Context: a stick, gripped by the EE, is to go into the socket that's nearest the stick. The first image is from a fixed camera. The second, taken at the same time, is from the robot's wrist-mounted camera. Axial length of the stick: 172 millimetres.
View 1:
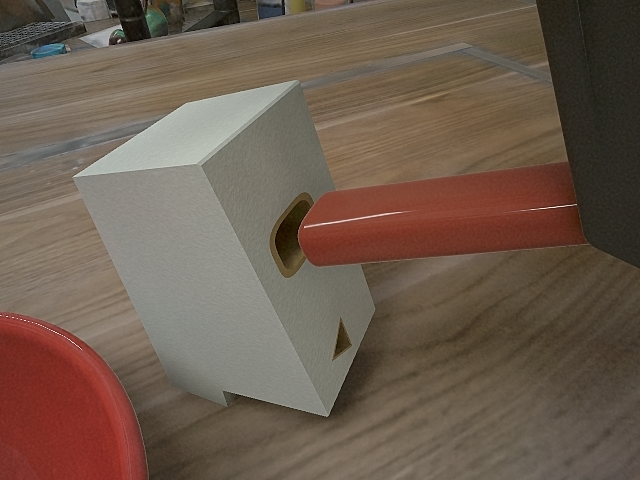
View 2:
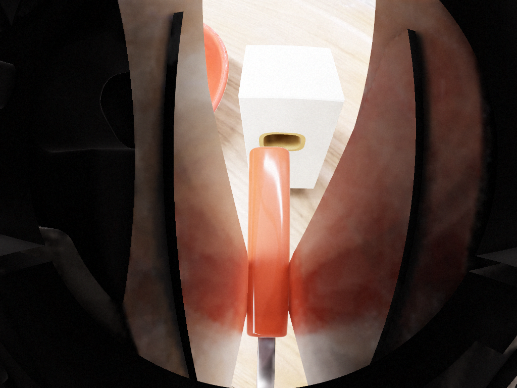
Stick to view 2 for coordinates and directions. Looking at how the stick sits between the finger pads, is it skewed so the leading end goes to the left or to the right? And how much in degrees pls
0°

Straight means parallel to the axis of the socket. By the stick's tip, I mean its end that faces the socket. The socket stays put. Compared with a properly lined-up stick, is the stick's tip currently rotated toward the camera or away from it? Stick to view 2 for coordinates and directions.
The tip is rotated 5° away from the camera.

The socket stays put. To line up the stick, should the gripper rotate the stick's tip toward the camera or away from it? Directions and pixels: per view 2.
Rotate the tip 5° toward the camera.

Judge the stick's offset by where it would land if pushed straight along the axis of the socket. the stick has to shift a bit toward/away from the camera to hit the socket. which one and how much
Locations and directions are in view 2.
away, 6.7 mm

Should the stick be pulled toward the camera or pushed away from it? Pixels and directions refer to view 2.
pushed

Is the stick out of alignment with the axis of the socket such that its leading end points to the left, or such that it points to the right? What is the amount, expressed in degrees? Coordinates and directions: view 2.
Left, 1°
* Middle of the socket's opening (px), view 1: x=297, y=233
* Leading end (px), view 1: x=312, y=229
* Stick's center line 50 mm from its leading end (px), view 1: x=532, y=208
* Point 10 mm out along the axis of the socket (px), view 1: x=328, y=234
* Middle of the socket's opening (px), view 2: x=282, y=142
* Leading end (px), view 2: x=269, y=151
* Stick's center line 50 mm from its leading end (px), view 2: x=268, y=247
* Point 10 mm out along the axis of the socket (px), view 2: x=282, y=157
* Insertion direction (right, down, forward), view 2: [0.04, -0.91, 0.41]
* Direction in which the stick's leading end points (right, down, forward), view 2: [0.03, -0.87, 0.49]
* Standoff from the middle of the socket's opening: 10.9 mm
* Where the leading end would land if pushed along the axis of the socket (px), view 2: x=269, y=134
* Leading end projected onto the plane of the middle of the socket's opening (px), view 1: x=277, y=229
